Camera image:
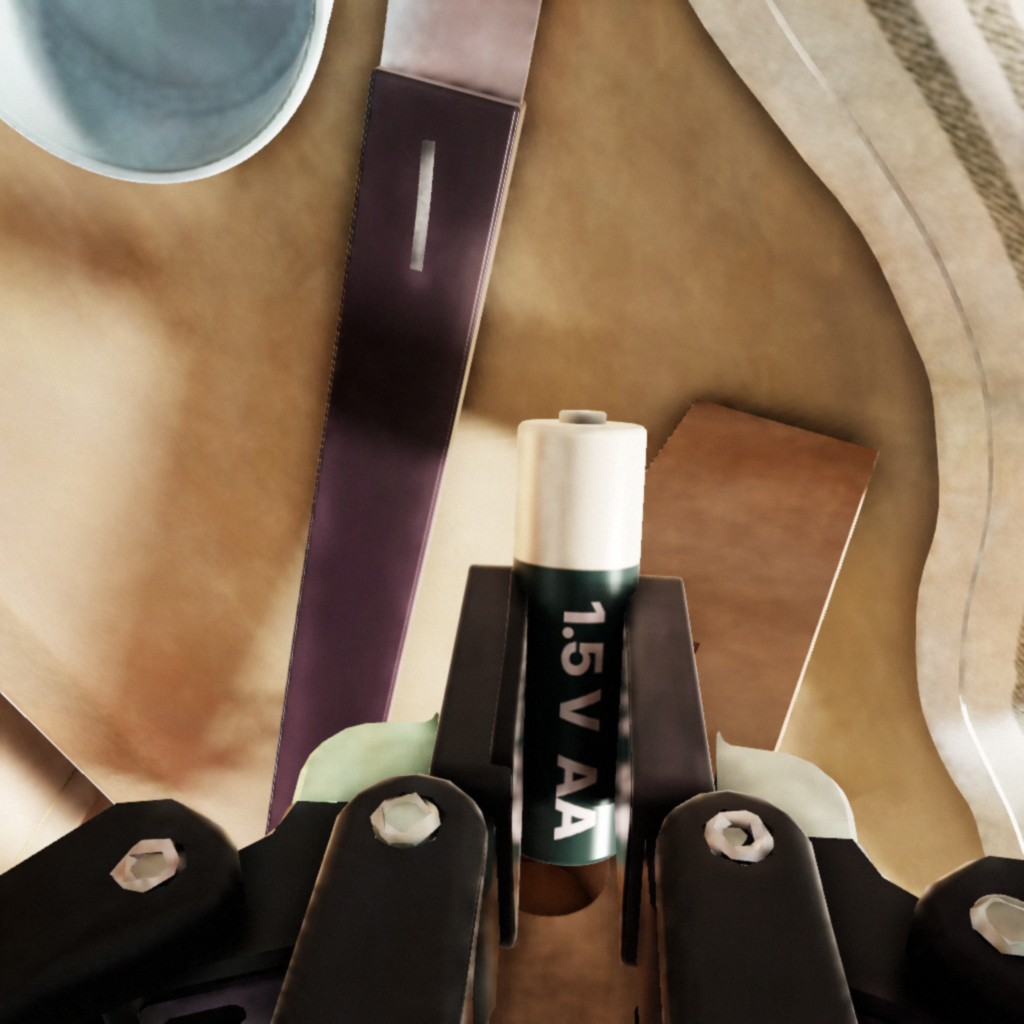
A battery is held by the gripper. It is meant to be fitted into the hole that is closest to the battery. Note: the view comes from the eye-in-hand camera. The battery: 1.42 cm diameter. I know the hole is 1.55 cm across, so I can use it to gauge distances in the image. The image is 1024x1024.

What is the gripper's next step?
Swing the battery's back end 7 deg to the right and 26 deg nearer to the camera, pivoting on its leading end. Move the battery 2 mm to the left. Then slide it straight in.
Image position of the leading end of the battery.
x=563, y=843
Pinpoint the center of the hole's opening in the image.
x=545, y=857
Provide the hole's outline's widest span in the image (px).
132
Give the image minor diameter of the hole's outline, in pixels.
110
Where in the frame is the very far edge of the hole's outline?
x=554, y=805
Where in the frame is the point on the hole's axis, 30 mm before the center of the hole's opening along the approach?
x=574, y=675
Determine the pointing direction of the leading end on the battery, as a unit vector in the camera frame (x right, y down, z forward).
[-0.04, 0.99, 0.14]
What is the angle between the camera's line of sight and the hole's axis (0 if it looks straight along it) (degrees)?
37
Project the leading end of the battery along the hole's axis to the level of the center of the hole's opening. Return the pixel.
x=560, y=859
